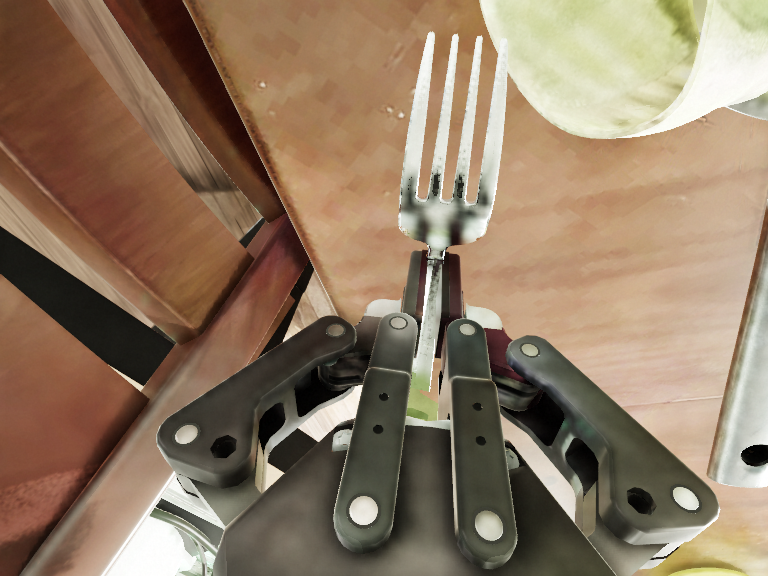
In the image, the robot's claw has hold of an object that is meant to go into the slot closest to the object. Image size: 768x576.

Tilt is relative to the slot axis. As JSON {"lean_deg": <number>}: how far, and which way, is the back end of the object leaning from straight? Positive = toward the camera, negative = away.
{"lean_deg": 15}
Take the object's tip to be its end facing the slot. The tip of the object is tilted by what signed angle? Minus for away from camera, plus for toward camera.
-15°
